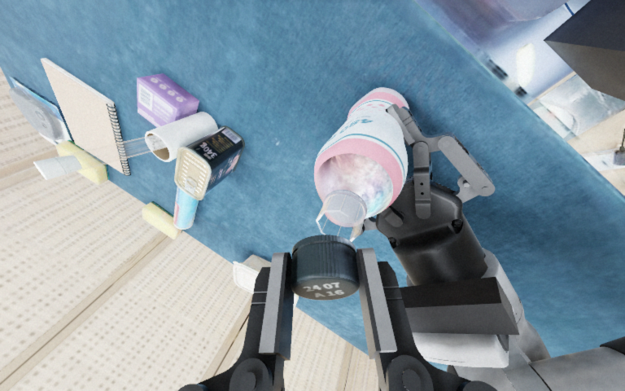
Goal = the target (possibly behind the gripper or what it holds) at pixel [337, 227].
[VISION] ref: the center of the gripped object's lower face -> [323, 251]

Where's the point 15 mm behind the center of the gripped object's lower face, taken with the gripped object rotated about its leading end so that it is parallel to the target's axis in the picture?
[313, 277]

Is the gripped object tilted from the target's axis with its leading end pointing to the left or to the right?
left

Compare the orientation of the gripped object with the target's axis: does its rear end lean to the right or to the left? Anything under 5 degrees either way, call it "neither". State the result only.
right

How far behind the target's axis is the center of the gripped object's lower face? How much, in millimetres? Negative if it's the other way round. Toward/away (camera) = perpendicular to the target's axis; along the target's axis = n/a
-0.9

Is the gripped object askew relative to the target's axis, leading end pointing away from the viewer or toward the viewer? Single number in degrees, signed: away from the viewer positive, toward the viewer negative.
-6

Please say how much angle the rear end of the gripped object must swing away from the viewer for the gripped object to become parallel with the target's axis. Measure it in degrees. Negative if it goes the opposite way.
-6

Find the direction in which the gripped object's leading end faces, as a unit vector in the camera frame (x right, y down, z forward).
[0.00, -0.74, 0.67]

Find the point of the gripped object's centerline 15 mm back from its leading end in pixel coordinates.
[324, 282]

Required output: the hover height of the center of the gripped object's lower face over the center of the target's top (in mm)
19.4 mm

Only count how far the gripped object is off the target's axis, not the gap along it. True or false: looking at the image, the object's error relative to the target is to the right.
False

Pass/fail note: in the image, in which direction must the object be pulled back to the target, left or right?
Right

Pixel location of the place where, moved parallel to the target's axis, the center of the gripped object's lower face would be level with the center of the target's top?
[334, 224]
